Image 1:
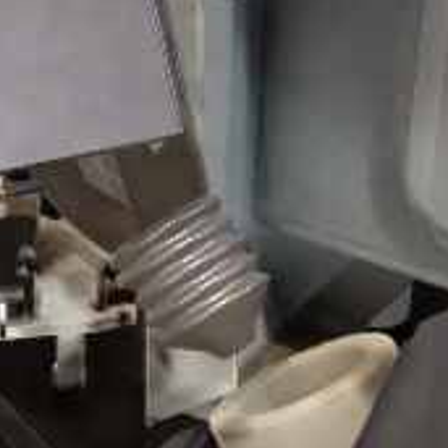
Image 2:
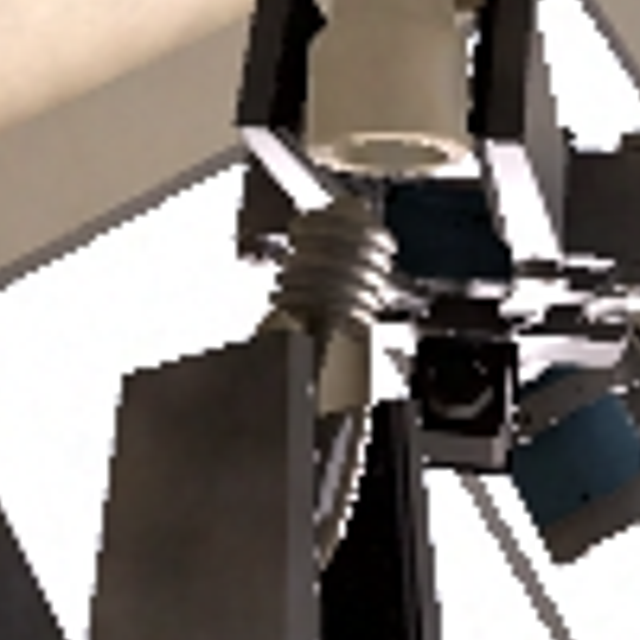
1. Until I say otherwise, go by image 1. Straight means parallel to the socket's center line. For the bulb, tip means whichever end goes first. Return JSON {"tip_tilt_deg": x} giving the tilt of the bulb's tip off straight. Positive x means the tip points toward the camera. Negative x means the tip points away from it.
{"tip_tilt_deg": 12}
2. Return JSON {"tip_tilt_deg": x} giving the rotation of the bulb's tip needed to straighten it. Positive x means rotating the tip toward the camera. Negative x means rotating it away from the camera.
{"tip_tilt_deg": -12}
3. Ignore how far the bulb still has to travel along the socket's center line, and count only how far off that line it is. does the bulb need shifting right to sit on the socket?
yes
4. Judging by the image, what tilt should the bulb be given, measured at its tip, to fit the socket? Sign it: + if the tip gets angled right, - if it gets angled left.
-7°
